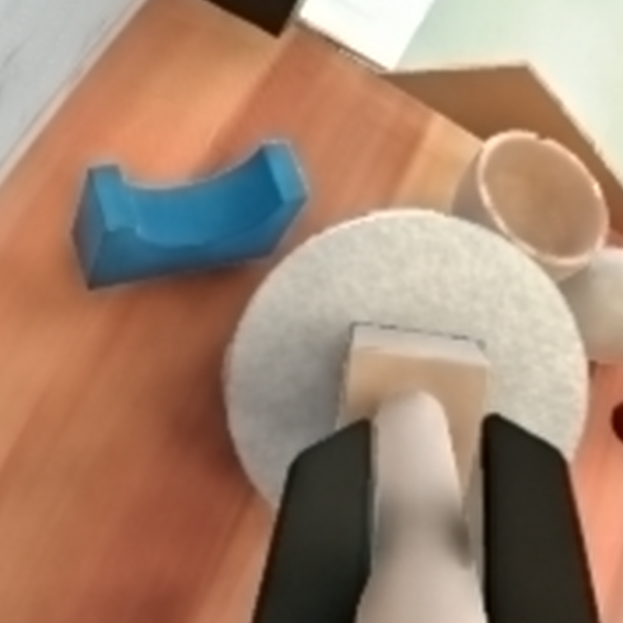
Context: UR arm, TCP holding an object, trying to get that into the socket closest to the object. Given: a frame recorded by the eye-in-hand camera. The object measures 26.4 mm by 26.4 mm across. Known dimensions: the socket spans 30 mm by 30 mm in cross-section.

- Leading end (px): (406, 391)
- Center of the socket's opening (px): (408, 397)
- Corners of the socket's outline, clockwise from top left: (350, 320), (486, 340), (464, 471), (332, 452)
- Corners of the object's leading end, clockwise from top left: (354, 323), (475, 340), (455, 457), (338, 440)
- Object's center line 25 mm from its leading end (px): (409, 415)
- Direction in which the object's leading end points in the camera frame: [0.05, -0.23, 0.97]
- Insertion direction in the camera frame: [0.05, -0.24, 0.97]
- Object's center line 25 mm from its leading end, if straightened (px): (410, 417)
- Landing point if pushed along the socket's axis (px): (405, 389)
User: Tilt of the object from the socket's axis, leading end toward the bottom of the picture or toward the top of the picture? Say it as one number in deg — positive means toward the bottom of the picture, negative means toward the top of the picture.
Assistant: 1
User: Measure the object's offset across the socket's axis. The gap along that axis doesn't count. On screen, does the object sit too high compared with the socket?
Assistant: Yes
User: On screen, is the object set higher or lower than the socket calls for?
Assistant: higher
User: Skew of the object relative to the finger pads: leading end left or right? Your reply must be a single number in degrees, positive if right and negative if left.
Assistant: -1
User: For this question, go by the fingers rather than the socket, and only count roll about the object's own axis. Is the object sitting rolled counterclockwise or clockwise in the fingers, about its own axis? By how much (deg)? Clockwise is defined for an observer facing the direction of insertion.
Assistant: Clockwise, 8°
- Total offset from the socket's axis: 2 mm
